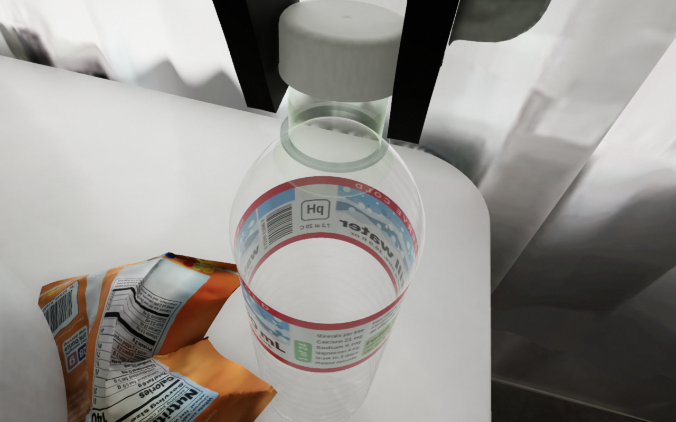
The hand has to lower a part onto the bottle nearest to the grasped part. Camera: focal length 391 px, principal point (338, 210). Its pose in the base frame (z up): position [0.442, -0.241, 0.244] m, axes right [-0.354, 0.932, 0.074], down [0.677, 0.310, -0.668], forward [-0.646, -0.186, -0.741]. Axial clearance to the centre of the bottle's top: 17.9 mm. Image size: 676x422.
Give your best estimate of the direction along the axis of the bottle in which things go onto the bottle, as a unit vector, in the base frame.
[0.00, 0.00, -1.00]
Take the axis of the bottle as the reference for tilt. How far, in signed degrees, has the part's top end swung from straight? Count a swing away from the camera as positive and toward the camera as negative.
+5°
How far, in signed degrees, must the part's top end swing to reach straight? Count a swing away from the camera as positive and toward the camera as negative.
-5°
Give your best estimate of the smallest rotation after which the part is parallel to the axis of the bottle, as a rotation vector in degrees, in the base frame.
[-1, 4, 0]
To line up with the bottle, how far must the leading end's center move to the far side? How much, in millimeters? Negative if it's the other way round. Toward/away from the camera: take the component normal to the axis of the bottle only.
2.5
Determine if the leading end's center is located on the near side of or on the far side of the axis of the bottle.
near side
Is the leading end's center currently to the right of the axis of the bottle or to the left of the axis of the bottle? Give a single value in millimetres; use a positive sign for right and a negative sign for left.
0.4
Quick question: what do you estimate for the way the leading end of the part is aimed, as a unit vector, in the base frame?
[0.08, 0.02, -1.00]
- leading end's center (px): (342, 71)
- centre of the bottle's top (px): (335, 131)
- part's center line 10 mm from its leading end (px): (346, 23)
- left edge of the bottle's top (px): (280, 126)
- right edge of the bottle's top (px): (390, 136)
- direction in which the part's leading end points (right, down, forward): [-0.08, 0.72, 0.68]
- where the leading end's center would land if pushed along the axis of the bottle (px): (336, 137)
